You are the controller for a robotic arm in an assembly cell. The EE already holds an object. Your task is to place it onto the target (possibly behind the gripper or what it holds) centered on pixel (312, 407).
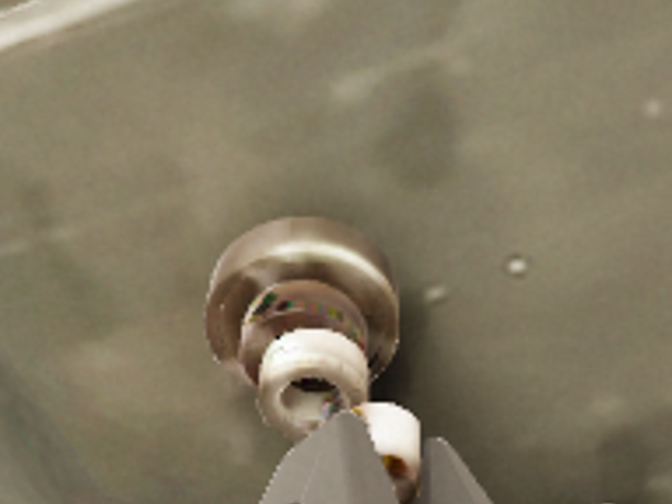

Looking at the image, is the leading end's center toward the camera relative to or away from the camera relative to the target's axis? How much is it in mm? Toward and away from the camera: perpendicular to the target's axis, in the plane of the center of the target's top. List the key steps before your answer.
Leading end at (379, 424), target at (312, 407)
Gap along the axis ≈ 3.7 mm
Pushed straight on, it lands at (379, 407)
Its miss has a component of 3.4 px toward the camera
Scale that way ≈ 5.2 px/mm
Offset = 3.4 / 5.2 = 0.7 mm
=> Toward, 0.7 mm
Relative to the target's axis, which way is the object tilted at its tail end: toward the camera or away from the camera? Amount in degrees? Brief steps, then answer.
Leading end at (379, 424)
10 mm back along its center line: (375, 482)
If it were straight, that would be at (379, 473)
The difference has a component of 9.2 px away from the camera
At about 5.21 px/mm, that's 9.2 / 5.21 = 1.8 mm
Its tail end leans asin(1.8 / 10) = 10° that way, so its leading end points toward the camera
=> Away, 10 degrees
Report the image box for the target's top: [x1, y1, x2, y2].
[257, 364, 368, 447]
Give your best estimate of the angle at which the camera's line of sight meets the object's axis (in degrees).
52 degrees
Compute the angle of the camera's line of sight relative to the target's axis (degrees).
41 degrees
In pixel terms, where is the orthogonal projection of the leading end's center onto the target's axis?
(310, 424)
